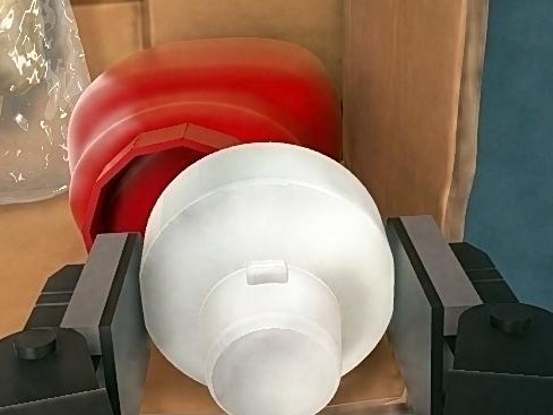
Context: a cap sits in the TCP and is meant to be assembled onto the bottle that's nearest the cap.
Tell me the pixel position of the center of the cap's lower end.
x=264, y=250
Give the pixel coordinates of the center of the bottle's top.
x=180, y=235
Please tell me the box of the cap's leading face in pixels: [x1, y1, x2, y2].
[144, 140, 384, 347]
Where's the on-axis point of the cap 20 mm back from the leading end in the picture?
x=269, y=316
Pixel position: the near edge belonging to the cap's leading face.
x=283, y=141
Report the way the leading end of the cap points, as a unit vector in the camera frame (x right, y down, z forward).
[-0.01, -0.48, 0.88]
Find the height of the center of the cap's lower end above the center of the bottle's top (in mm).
6.2
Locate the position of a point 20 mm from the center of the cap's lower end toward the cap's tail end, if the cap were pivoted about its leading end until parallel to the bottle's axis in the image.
x=264, y=293
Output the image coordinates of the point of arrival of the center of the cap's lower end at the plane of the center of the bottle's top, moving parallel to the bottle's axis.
x=264, y=239
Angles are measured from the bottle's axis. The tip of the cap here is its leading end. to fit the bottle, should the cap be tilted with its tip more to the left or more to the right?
right
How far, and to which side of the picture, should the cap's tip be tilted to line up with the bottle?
4° to the right
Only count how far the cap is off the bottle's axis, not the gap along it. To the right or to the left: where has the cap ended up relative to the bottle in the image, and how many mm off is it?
To the right, 15.0 mm
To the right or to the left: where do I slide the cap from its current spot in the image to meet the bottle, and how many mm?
To the left, 15.0 mm
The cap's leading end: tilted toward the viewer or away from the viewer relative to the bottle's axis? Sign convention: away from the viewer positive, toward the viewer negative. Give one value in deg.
-11
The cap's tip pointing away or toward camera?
toward
